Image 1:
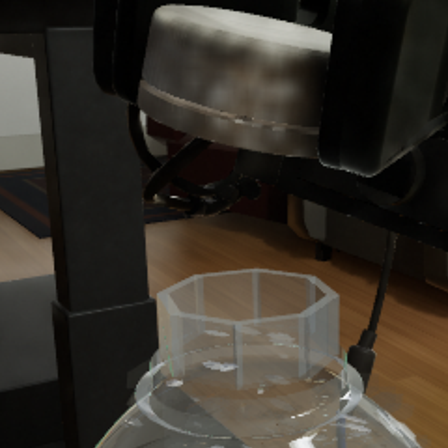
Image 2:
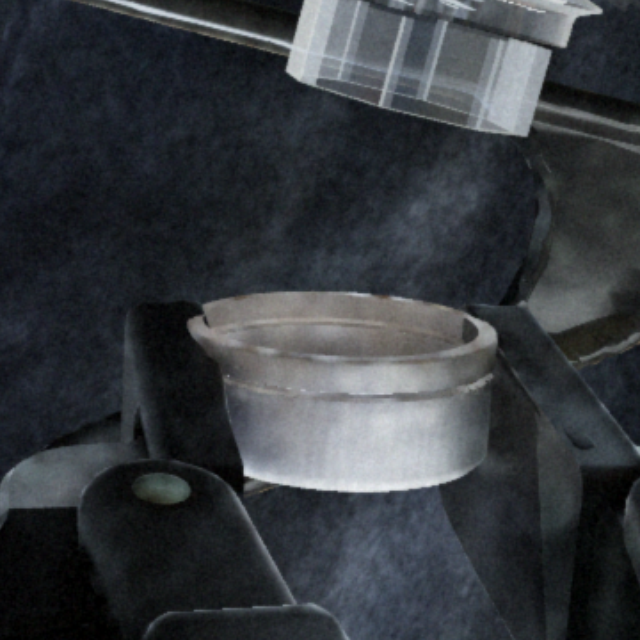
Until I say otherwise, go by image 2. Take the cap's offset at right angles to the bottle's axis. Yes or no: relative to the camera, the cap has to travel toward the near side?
No

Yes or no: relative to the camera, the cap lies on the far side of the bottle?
No

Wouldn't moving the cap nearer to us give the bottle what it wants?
No

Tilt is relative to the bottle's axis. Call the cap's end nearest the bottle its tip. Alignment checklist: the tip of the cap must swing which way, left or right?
right
